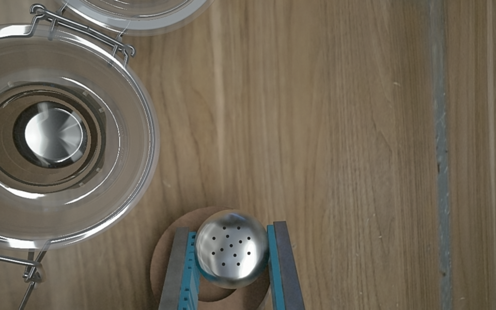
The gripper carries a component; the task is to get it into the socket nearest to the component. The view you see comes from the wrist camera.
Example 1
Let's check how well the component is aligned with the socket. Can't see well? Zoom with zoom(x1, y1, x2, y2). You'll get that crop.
zoom(120, 90, 340, 310)
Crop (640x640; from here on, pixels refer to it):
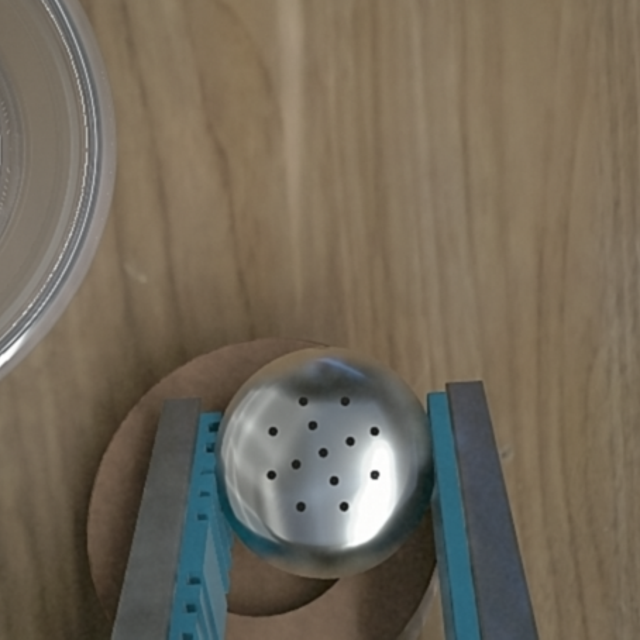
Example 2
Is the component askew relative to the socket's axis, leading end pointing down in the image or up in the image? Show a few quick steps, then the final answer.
Leading end at (328, 468)
20 mm back along its center line: (323, 453)
If it were straight, that would be at (316, 433)
The difference has a component of 19.6 px down in the image
At about 6.81 px/mm, that's 19.6 / 6.81 = 2.9 mm
Its back end leans asin(2.9 / 20) = 8° that way, so its leading end points up in the image
So: up
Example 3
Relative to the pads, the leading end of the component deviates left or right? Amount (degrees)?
left, 1°
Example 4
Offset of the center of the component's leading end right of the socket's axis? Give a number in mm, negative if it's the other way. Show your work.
Leading end at (328, 468), socket at (264, 504)
Gap along the axis ≈ 7.9 mm
Pushed straight in, it lands at (332, 480)
Its miss has a component of 67.2 px right
Scale that way ≈ 5.85 px/mm
Offset = 67.2 / 5.85 = 11.5 mm
So: 11.5
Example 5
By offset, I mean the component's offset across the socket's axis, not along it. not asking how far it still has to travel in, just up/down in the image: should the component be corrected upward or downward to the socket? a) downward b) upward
a
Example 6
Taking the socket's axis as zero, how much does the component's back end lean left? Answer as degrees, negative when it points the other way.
-3
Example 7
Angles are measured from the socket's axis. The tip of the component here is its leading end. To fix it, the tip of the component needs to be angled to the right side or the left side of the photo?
It needs to be angled to the right side.
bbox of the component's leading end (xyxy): [226, 367, 430, 578]
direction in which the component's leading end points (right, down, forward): [0.00, 0.38, 0.93]
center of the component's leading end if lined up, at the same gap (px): (257, 493)
